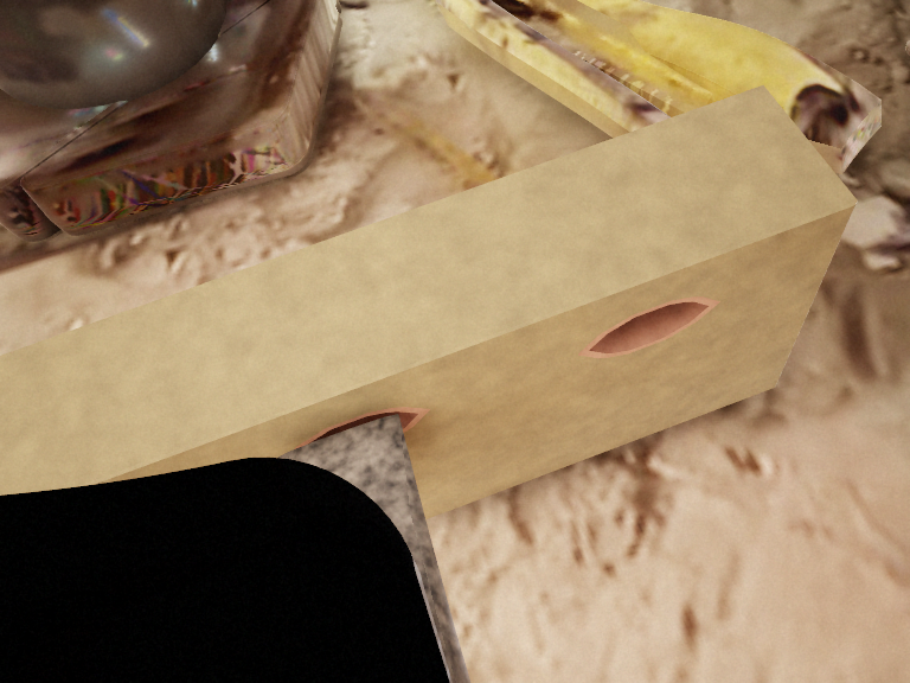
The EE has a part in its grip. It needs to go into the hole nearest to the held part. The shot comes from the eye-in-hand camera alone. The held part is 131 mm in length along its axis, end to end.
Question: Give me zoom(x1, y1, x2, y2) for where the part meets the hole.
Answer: zoom(230, 320, 510, 600)
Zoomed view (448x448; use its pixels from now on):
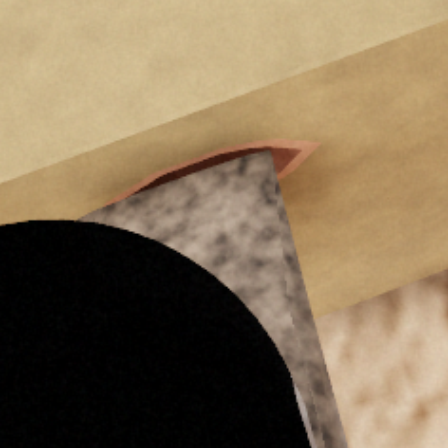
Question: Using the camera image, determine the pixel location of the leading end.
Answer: (172, 184)
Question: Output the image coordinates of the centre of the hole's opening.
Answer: (202, 186)
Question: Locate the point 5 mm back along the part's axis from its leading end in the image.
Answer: (183, 221)
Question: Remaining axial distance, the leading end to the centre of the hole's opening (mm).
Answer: 1.8 mm
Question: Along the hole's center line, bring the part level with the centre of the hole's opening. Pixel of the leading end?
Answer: (169, 171)
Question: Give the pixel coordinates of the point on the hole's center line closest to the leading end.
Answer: (206, 199)
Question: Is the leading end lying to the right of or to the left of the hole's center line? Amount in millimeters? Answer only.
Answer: Left, 3.3 mm
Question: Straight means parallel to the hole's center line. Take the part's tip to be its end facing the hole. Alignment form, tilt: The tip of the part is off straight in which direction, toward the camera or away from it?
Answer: The tip is off straight by 2° away from the camera.
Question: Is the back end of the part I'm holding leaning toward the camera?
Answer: Yes.
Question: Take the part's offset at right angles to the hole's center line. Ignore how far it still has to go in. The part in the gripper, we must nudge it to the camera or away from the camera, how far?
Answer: Away from the camera, 6.2 mm.
